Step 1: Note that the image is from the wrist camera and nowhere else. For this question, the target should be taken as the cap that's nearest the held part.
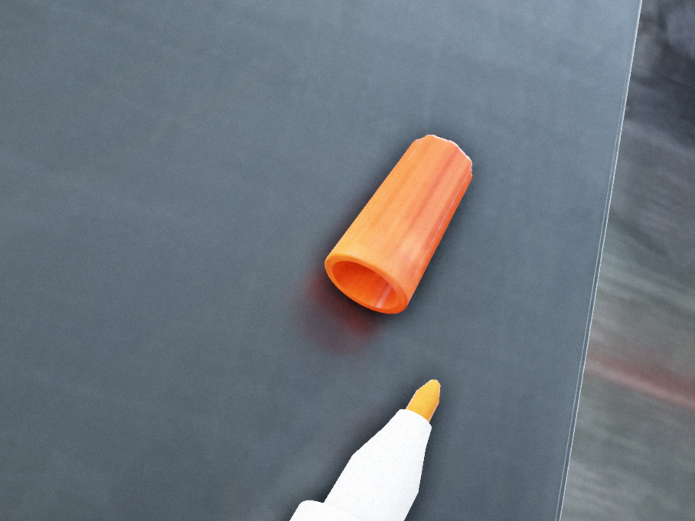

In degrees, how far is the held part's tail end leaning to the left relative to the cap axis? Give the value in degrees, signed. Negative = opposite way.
0.3

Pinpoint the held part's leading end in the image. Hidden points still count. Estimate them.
[436, 380]

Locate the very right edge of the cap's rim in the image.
[396, 304]

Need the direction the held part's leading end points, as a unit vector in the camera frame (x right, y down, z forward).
[0.47, -0.76, 0.45]

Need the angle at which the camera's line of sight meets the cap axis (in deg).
64.3

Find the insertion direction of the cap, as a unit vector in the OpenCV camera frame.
[0.47, -0.77, 0.44]

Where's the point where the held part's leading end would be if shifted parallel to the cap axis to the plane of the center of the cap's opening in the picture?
[463, 330]

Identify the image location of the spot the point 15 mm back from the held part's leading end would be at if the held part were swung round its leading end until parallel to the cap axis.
[388, 468]
